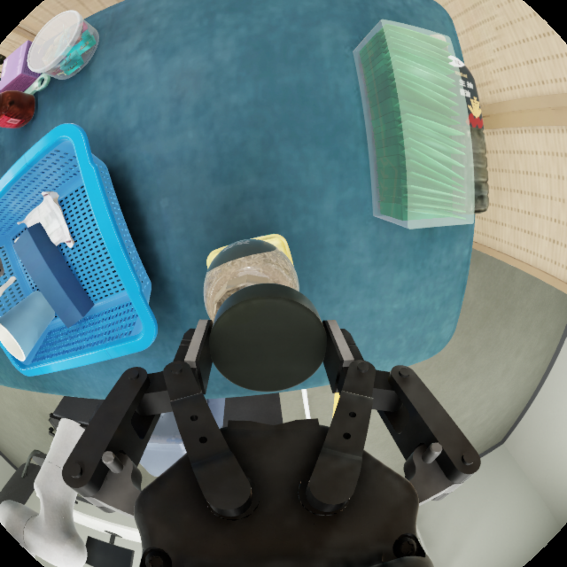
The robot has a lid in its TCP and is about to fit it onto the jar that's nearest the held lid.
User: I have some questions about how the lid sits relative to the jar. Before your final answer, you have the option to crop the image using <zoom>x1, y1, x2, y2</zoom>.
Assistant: <zoom>150, 230, 330, 410</zoom>
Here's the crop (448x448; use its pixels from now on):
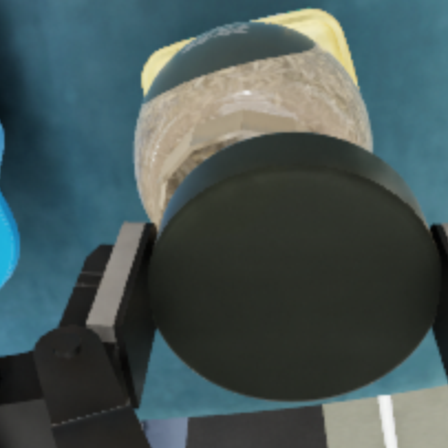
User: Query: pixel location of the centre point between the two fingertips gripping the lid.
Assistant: (293, 261)
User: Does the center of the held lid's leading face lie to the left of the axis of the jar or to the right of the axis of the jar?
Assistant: Right
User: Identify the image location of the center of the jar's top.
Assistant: (251, 223)
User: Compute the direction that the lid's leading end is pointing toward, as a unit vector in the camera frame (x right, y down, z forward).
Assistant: [-0.08, -0.39, 0.92]
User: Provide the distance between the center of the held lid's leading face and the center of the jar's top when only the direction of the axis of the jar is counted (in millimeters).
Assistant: 28 mm
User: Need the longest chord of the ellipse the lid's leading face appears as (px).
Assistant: 264 px
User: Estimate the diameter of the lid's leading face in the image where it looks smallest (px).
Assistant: 221 px
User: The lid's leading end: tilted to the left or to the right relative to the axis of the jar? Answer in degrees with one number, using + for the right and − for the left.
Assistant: 1
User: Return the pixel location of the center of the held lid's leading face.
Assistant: (293, 252)
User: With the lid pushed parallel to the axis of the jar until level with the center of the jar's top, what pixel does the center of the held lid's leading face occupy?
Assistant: (288, 197)
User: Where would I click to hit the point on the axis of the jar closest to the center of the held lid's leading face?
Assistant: (250, 281)
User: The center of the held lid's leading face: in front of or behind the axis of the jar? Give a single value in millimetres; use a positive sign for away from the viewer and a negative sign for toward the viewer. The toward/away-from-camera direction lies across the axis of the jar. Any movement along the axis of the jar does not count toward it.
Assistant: -8
